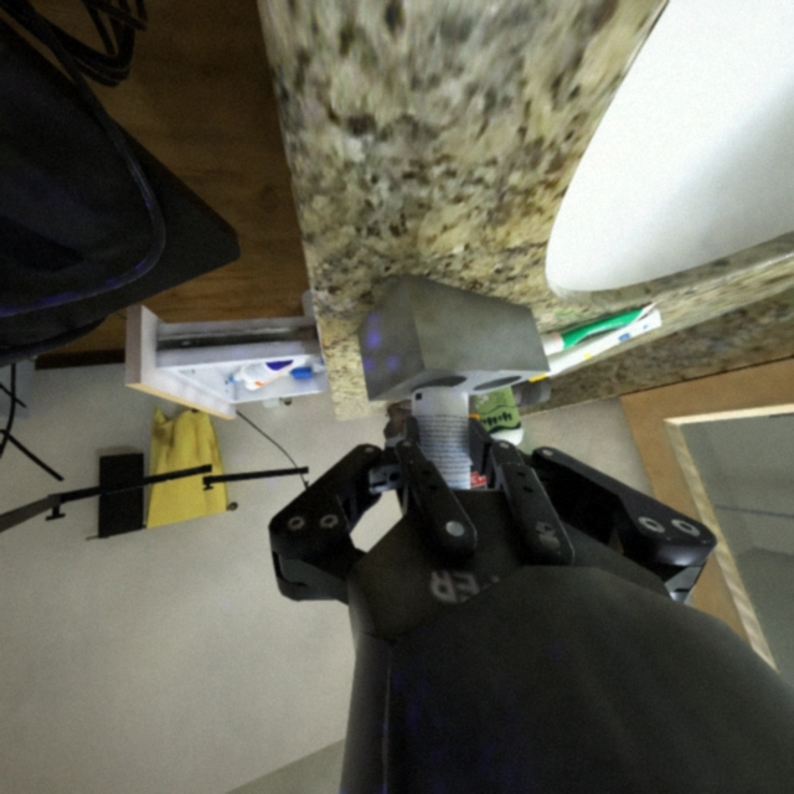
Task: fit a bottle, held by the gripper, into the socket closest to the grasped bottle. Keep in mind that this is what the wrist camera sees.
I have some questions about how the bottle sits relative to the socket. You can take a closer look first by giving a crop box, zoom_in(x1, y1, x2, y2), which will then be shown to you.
zoom_in(370, 370, 510, 510)
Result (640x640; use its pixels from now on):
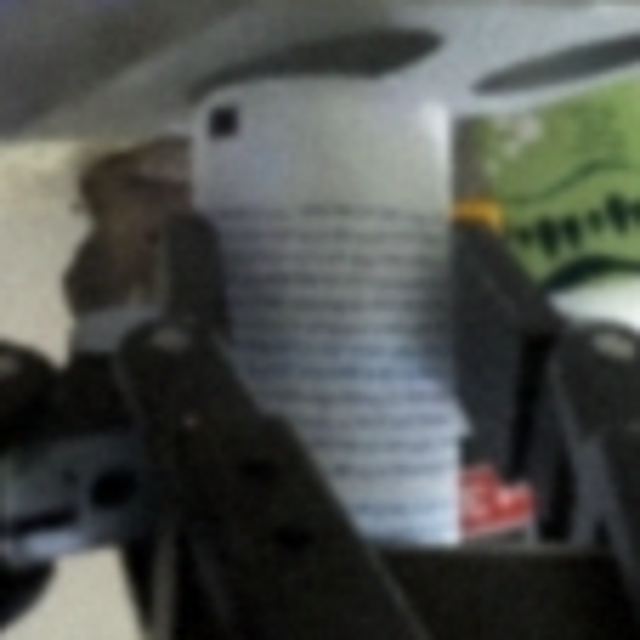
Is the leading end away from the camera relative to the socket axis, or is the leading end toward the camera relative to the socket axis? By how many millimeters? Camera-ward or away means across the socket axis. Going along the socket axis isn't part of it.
Can't tell exactly from this view: somewhere between 14.0 mm toward and 4.0 mm away. I'd look again from closer, or from another side.
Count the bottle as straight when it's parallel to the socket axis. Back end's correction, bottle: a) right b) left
a
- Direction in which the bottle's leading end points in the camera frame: [0.02, -0.99, 0.17]
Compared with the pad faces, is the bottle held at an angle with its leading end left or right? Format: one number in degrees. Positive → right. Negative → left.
0
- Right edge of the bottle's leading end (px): (440,95)
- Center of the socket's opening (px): (312,72)
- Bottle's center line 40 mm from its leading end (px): (320,366)
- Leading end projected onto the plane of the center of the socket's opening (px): (312,68)
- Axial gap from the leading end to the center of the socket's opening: 4.6 mm
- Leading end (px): (318,97)
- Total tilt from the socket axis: 12°
